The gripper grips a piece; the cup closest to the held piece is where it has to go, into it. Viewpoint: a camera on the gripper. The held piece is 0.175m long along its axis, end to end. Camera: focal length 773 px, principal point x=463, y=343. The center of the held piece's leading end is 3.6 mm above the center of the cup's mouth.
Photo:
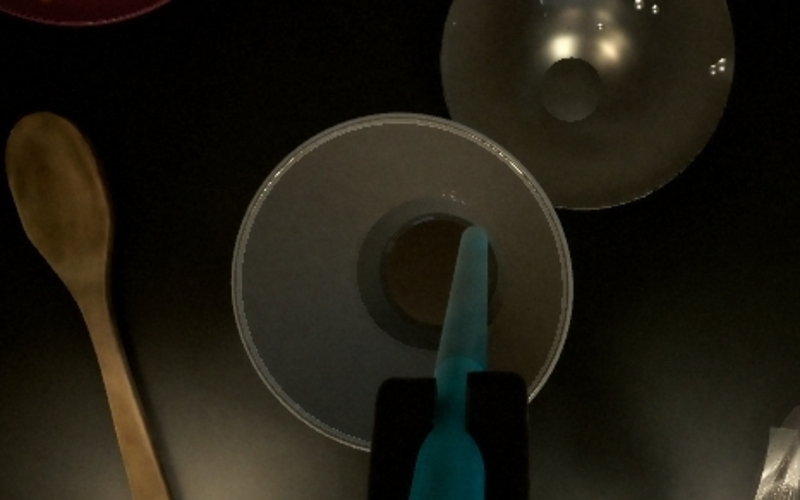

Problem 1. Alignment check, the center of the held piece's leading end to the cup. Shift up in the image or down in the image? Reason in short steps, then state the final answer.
Leading end at x=474, y=238, cup at x=400, y=289
Gap along the axis ≈ 3.6 mm
Pushed straight in, it lands at x=474, y=238
Its miss has a component of 51.3 px up in the image
Scale that way ≈ 3.55 px/mm
Offset = 51.3 / 3.55 = 14.5 mm
Answer: down

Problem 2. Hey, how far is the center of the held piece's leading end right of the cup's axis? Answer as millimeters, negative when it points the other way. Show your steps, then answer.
Leading end at x=474, y=238, cup at x=400, y=289
Gap along the axis ≈ 3.6 mm
Pushed straight in, it lands at x=474, y=238
Its miss has a component of 74.4 px right
Scale that way ≈ 3.52 px/mm
Offset = 74.4 / 3.52 = 21.1 mm
Answer: 21.1

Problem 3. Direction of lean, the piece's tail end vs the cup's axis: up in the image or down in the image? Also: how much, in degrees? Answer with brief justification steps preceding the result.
Leading end at x=474, y=238
50 mm back along its center line: x=470, y=278
If it were straight, that would be at x=470, y=236
The difference has a component of 42.6 px down in the image
At about 4.69 px/mm, that's 42.6 / 4.69 = 9.1 mm
Its tail end leans asin(9.1 / 50) = 10° that way, so its leading end points up in the image
Answer: 10 degrees down
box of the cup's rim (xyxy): [238, 120, 564, 449]
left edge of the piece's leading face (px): x=461, y=238
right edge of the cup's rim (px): x=565, y=290
